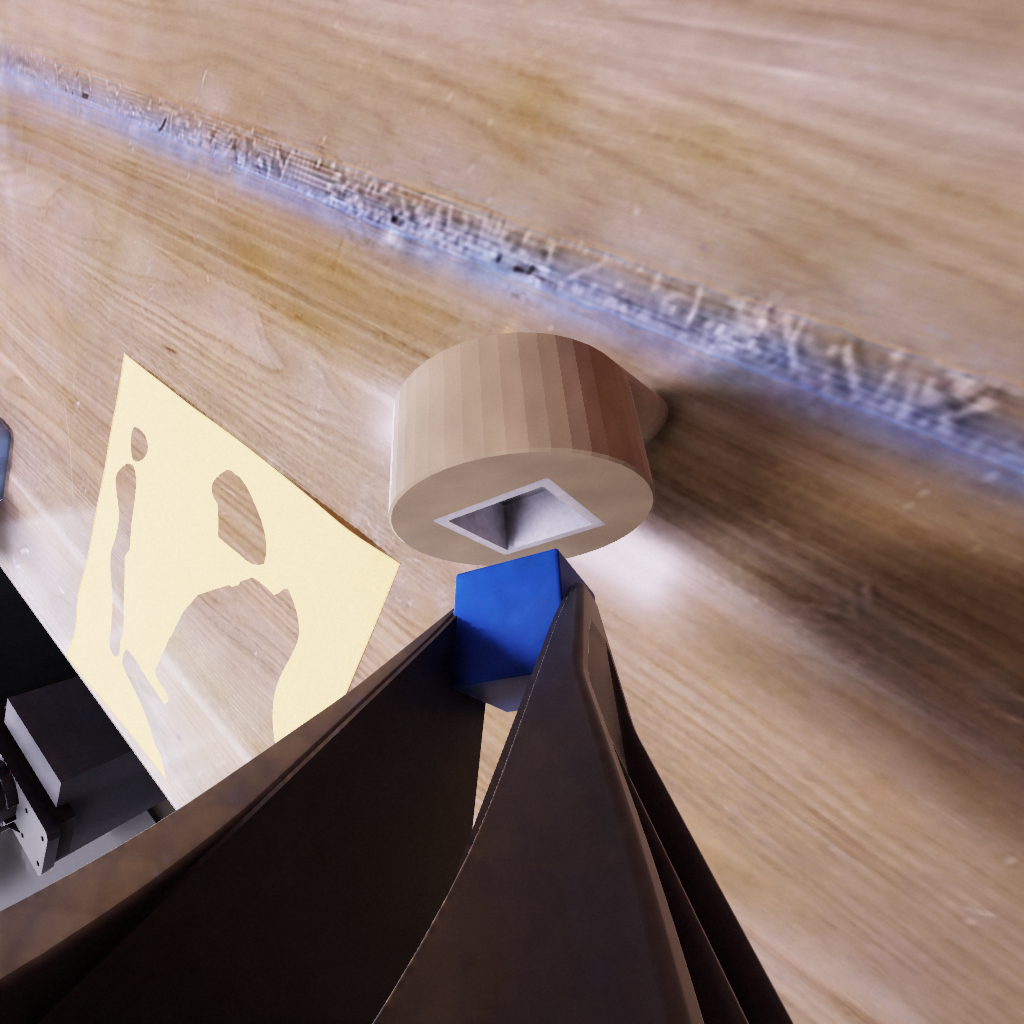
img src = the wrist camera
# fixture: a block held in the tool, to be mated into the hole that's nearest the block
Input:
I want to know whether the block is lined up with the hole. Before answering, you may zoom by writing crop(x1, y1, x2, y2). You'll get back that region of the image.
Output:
crop(380, 450, 690, 760)
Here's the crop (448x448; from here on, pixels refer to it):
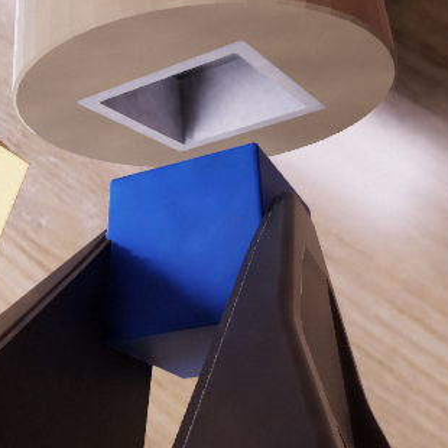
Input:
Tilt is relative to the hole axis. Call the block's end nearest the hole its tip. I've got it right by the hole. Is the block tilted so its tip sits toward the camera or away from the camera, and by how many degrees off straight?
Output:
Tip away from the camera, 10°
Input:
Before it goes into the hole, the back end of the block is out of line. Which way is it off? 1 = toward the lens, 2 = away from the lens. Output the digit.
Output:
1
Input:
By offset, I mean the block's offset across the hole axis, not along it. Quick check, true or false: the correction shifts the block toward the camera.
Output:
False
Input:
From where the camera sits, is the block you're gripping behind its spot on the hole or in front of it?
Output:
In front
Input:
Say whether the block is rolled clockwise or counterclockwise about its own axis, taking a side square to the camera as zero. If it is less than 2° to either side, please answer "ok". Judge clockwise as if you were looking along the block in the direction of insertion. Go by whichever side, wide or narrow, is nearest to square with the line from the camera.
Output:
counterclockwise
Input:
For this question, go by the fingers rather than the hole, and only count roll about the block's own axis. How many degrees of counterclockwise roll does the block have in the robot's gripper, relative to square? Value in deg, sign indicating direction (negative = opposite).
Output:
3
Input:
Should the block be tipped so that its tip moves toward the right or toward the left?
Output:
Its tip should move toward the left.
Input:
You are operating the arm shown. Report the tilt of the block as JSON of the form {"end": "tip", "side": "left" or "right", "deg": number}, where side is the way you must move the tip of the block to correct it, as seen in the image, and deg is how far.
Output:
{"end": "tip", "side": "left", "deg": 3}
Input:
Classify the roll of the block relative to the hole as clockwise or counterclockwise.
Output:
clockwise
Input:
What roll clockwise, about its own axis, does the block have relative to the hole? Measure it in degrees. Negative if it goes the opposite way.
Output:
7
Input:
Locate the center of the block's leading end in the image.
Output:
x=213, y=193
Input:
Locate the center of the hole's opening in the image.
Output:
x=206, y=105
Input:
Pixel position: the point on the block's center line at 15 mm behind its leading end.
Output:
x=217, y=282
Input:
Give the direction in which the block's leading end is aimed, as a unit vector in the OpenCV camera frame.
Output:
[-0.02, -0.81, 0.59]
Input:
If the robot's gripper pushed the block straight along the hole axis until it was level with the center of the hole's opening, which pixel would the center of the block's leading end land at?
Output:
x=204, y=93
